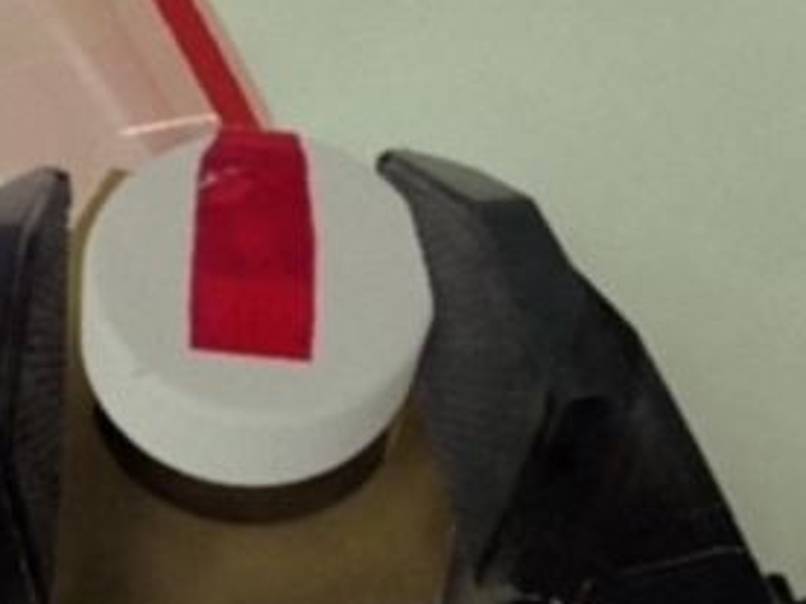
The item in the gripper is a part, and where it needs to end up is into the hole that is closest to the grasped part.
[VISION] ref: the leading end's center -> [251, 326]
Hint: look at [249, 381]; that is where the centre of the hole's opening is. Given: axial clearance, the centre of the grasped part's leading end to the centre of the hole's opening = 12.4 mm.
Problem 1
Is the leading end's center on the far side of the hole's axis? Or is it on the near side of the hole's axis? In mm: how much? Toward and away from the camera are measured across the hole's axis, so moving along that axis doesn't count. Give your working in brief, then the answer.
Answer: Leading end at [251, 326], hole at [249, 381]
Gap along the axis ≈ 12.4 mm
Pushed straight in, it lands at [242, 384]
Its miss has a component of 4.2 px to the near side
Scale that way ≈ 6.31 px/mm
Offset = 4.2 / 6.31 = 0.7 mm
So: Near side, 0.7 mm
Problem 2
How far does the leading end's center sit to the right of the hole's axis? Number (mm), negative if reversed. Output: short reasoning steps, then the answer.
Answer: Leading end at [251, 326], hole at [249, 381]
Gap along the axis ≈ 12.4 mm
Pushed straight in, it lands at [242, 384]
Its miss has a component of 6.2 px left
Scale that way ≈ 7.67 px/mm
Offset = 6.2 / 7.67 = 0.8 mm
So: -0.8
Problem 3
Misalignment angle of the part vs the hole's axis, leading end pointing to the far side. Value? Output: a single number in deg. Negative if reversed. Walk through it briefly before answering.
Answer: If it were straight, the part would be seen about 38° from end-on
It's seen about 30° from end-on
Its back end leans 38 - 30 = 8° to the near side, so its leading end points to the far side
So: 8
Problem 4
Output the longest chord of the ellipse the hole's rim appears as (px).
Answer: 315 px
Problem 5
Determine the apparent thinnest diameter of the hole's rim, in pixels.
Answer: 259 px
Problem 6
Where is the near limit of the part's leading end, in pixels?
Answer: [224, 483]
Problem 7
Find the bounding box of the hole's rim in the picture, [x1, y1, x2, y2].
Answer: [89, 264, 404, 523]
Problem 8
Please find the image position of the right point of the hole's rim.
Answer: [405, 402]
